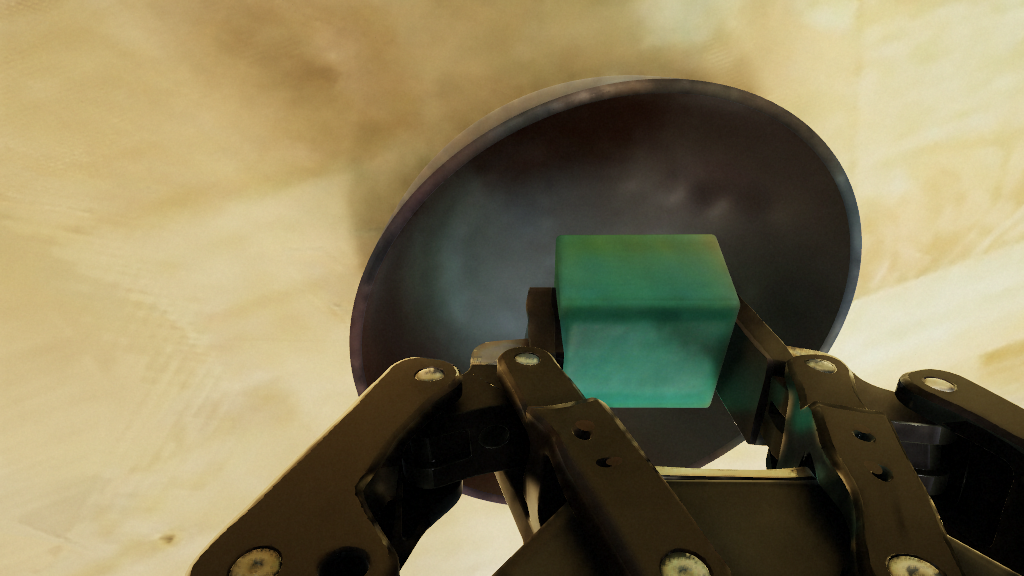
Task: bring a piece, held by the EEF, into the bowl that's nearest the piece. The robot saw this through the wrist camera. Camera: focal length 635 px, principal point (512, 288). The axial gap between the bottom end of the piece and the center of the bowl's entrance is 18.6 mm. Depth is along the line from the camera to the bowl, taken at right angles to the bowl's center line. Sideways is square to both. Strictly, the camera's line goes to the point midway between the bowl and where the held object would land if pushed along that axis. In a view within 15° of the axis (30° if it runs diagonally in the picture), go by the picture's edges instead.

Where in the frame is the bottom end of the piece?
(627, 287)
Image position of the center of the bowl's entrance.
(617, 341)
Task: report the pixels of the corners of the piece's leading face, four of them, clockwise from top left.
(555, 232), (716, 231), (690, 336), (551, 336)
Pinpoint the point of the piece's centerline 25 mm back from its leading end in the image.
(640, 357)
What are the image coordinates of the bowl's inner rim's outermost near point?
(501, 139)
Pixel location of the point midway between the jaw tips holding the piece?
(627, 320)
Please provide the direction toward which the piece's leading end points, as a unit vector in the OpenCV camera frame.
[0.01, -0.67, 0.75]
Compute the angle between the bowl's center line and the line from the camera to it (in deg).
45°
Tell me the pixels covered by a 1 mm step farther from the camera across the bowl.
2.2
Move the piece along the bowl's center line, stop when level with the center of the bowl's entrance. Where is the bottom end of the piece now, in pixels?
(606, 251)
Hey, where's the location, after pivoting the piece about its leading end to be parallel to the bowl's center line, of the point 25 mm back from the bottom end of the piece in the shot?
(663, 348)
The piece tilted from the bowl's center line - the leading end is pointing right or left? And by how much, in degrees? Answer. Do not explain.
Right, 13°
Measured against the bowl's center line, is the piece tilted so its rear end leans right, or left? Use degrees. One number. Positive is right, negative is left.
-13
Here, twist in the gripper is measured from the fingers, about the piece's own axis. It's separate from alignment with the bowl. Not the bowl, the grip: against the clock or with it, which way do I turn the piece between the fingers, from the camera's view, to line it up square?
with
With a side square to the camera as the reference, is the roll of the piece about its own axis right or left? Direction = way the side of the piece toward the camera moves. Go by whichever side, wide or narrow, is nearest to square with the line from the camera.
Right
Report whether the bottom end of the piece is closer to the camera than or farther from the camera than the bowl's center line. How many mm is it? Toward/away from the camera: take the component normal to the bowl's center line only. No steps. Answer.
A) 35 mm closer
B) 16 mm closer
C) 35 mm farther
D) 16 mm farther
A
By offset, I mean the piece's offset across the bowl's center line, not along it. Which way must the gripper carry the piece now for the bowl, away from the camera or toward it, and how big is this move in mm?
Away from the camera, 35 mm.
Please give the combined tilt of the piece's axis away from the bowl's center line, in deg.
13°
